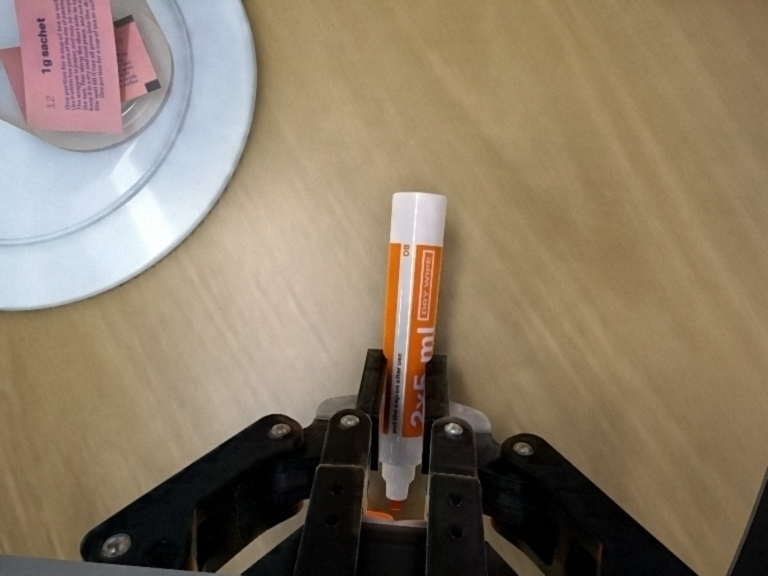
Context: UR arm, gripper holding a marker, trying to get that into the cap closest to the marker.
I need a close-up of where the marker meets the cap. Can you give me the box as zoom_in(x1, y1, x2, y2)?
zoom_in(300, 410, 450, 560)
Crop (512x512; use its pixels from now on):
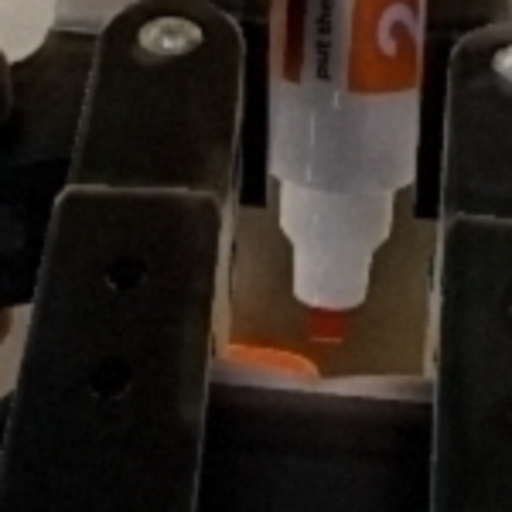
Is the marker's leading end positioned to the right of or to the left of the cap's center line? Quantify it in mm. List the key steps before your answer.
Leading end at [325, 347], cap at [246, 362]
Gap along the axis ≈ 2.7 mm
Pushed straight in, it lands at [323, 374]
Its miss has a component of 77.4 px right
Scale that way ≈ 9.68 px/mm
Offset = 77.4 / 9.68 = 8.0 mm
Final answer: 8.0 mm right
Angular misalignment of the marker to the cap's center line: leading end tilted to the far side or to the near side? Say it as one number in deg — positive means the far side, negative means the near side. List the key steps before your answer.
If it were straight, the marker would be seen about 78° from end-on
It's seen about 66° from end-on
Its tail end leans 78 - 66 = 12° to the near side, so its leading end points to the far side
Final answer: +12
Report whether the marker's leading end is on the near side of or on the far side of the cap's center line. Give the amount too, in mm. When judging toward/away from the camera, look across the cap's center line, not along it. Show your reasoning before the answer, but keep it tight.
Leading end at [325, 347], cap at [246, 362]
Gap along the axis ≈ 2.7 mm
Pushed straight in, it lands at [323, 374]
Its miss has a component of 5.6 px to the near side
Scale that way ≈ 2.32 px/mm
Offset = 5.6 / 2.32 = 2.4 mm
Final answer: 2.4 mm to the near side
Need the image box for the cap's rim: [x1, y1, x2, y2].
[185, 347, 307, 378]
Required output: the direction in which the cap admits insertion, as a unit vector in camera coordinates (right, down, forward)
[-0.08, 0.98, -0.15]
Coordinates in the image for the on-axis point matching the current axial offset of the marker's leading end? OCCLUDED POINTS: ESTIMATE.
[248, 335]
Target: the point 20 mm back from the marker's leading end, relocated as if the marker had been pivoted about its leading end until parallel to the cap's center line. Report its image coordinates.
[339, 147]
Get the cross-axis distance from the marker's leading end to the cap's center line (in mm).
8.4
